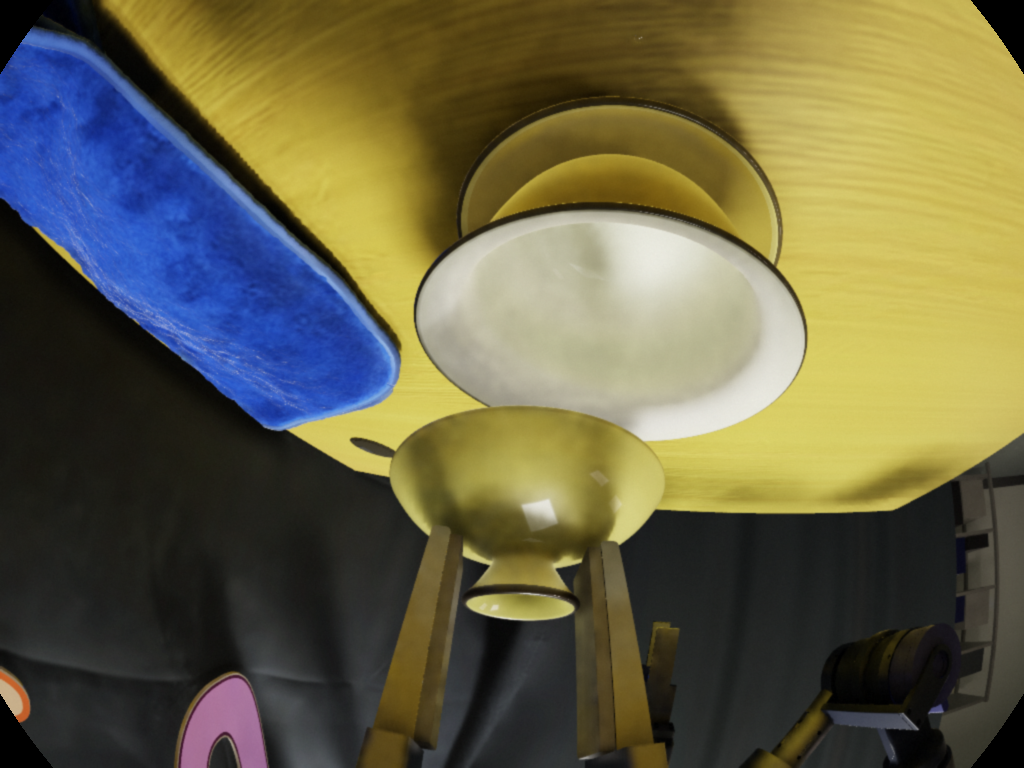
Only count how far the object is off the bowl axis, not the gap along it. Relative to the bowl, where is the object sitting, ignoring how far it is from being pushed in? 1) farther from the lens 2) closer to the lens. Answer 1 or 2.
1
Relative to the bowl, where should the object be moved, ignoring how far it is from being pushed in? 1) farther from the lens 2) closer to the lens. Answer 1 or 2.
2
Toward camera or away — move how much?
30.7 mm toward the camera.
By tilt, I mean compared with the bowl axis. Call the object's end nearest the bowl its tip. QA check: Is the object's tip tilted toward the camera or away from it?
The tip is tilted 18° away from the camera.
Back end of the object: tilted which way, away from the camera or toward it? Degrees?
Toward the camera, 18°
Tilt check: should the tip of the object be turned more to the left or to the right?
right
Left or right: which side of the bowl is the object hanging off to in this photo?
left
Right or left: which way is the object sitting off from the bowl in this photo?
left
